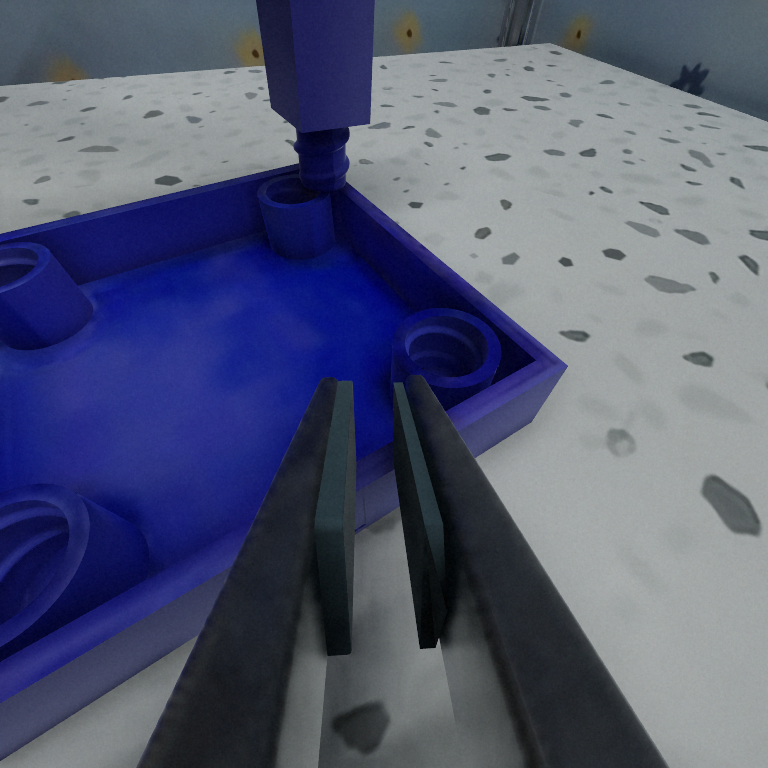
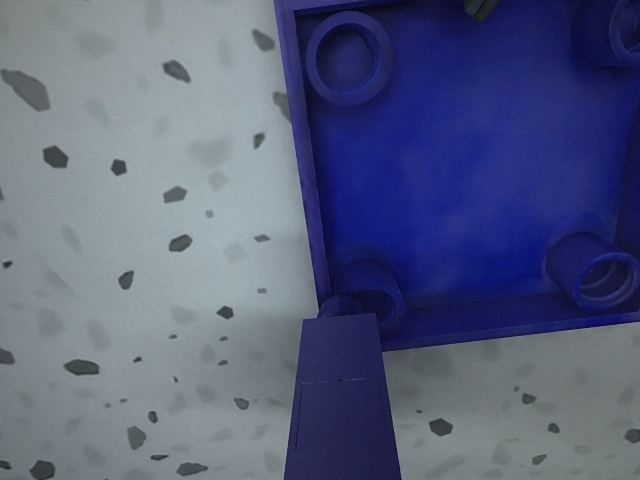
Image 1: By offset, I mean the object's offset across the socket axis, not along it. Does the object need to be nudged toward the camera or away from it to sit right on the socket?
Toward it
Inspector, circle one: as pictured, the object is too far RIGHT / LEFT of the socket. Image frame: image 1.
Right
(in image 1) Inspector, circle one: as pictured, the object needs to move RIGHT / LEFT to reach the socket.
Left
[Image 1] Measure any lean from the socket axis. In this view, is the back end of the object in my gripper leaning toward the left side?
No
